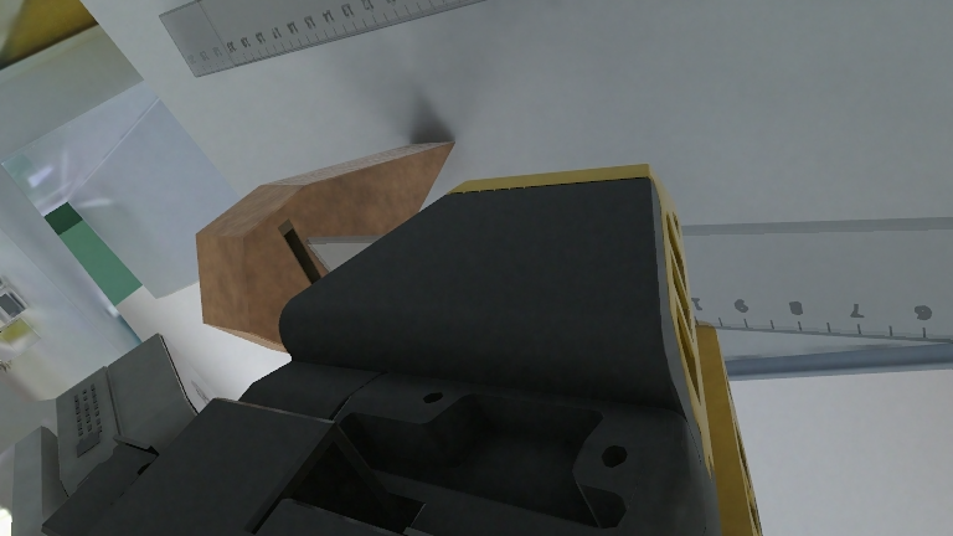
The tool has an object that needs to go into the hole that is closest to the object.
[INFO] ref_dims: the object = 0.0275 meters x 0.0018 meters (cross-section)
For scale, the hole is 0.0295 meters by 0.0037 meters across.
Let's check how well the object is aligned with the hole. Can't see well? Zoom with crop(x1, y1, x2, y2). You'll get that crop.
crop(220, 160, 410, 350)
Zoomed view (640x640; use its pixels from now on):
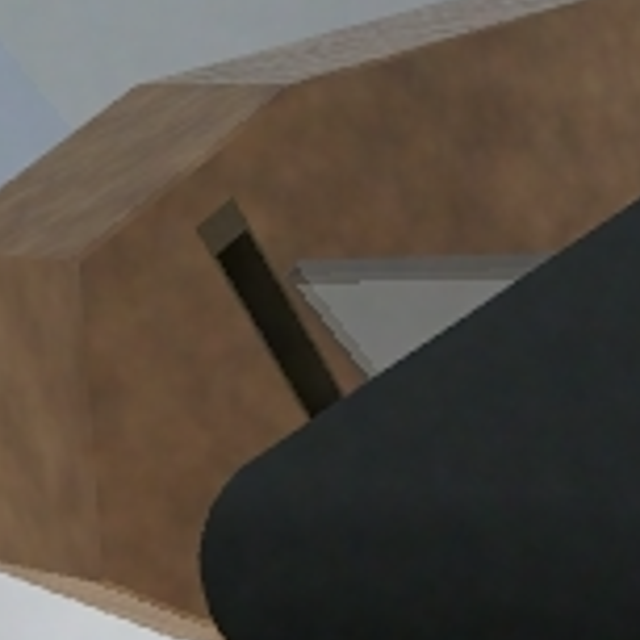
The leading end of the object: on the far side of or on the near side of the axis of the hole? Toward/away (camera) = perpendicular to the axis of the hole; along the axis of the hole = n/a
Far side
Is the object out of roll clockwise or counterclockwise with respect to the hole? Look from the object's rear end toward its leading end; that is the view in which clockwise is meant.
Counterclockwise
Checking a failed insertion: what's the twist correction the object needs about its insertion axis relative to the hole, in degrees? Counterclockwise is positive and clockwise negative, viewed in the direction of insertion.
-8°
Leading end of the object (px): (376, 383)
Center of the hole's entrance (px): (313, 384)
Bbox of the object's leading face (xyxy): [280, 260, 465, 498]
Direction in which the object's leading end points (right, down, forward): [-0.79, -0.01, 0.61]
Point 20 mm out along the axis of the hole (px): (475, 403)
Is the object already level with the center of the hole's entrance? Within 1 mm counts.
Yes
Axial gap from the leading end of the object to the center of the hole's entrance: 0.6 mm
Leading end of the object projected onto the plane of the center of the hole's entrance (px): (372, 383)
